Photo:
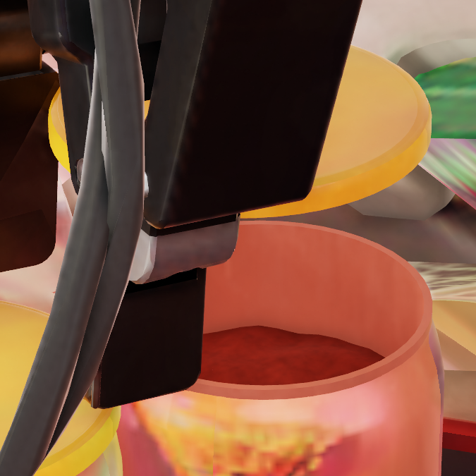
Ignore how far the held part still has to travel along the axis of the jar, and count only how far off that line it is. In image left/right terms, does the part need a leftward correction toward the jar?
No
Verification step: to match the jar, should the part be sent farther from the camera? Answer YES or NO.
YES
